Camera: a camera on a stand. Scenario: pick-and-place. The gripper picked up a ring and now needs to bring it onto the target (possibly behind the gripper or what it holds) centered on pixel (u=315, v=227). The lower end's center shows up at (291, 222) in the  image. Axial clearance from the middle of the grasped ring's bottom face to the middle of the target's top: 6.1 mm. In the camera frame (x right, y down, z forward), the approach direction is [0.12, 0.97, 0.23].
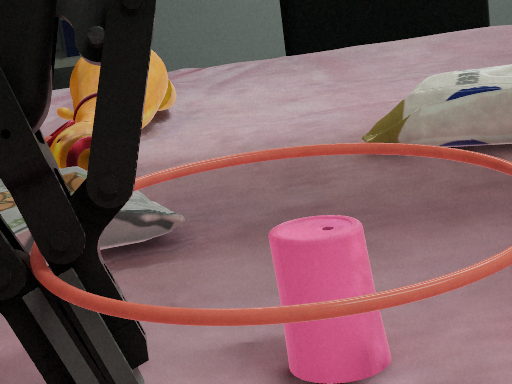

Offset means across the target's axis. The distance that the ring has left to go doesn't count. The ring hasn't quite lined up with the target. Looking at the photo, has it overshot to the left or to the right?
It has overshot to the left.
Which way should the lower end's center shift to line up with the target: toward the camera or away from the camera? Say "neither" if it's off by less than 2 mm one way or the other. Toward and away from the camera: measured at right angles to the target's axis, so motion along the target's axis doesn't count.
Away
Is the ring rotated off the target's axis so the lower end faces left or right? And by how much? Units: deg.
Left, 1°
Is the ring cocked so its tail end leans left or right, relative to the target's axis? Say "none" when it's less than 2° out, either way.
none
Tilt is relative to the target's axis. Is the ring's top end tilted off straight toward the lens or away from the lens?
Toward the lens, 3 degrees.
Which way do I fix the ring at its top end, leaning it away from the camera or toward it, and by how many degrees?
Away from the camera, 3°
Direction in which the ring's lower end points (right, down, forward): [0.11, 0.95, 0.28]
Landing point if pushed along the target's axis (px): (294, 243)
